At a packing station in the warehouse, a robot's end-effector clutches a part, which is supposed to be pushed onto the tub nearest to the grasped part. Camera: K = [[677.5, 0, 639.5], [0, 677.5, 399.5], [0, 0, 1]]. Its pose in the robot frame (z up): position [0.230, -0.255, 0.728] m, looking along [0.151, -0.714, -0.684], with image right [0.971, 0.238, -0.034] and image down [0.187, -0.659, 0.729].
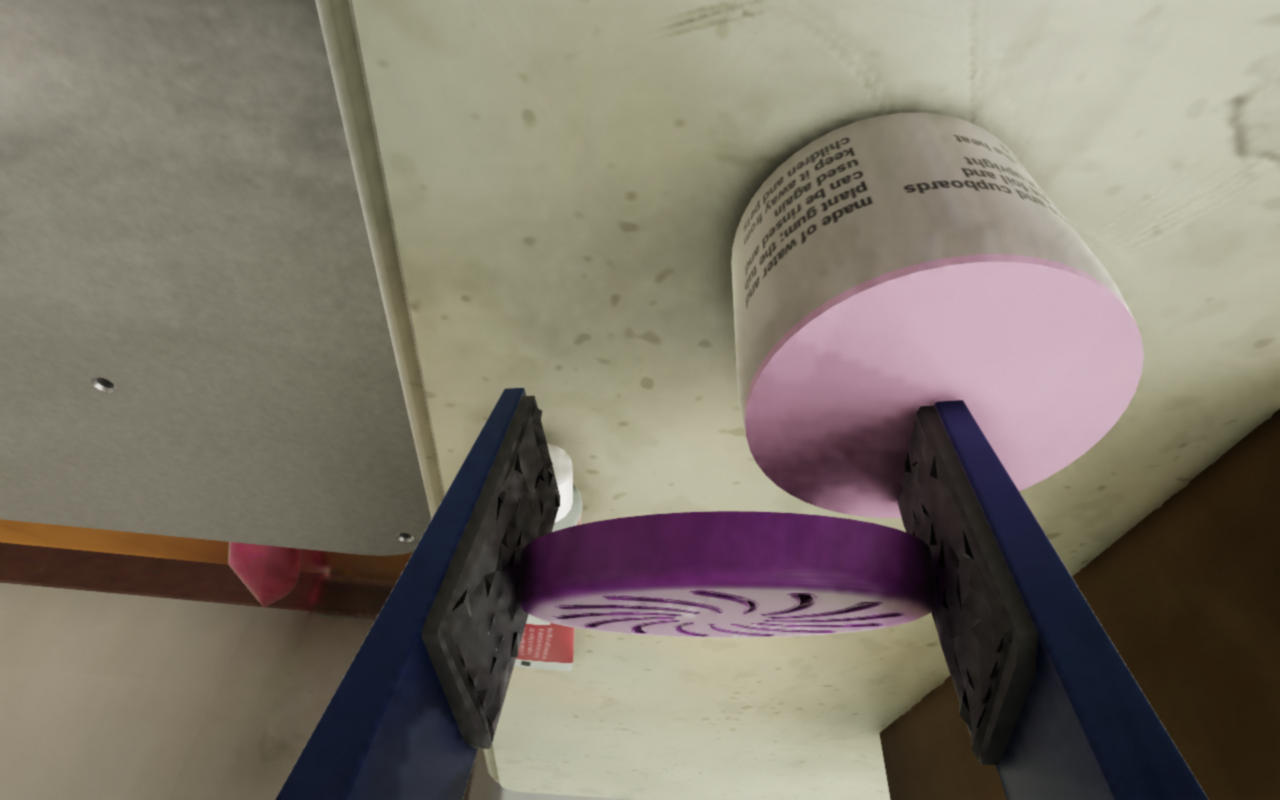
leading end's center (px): (719, 564)
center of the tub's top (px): (931, 415)
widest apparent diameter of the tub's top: 406 px
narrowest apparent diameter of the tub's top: 240 px
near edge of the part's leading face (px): (664, 513)
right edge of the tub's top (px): (1141, 381)
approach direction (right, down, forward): [0.03, -0.73, 0.68]
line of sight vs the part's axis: 79°
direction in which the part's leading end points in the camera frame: [0.02, -0.91, 0.42]
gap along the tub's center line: 15.8 mm
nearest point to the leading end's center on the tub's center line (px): (961, 500)
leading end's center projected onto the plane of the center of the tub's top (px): (715, 483)
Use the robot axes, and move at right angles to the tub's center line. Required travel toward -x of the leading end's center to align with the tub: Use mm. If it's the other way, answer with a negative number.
-26.1
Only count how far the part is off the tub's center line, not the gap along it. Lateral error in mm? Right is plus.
-35.7 mm
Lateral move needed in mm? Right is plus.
35.7 mm
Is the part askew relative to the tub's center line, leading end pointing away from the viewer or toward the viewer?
toward
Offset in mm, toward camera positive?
-9.0 mm
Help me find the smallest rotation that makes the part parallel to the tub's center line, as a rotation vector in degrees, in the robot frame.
[-18, -5, 0]
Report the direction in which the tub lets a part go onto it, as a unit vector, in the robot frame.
[0.00, 0.00, -1.00]
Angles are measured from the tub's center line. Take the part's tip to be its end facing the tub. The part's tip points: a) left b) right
b
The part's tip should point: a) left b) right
a
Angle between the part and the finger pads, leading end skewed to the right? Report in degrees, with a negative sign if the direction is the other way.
0
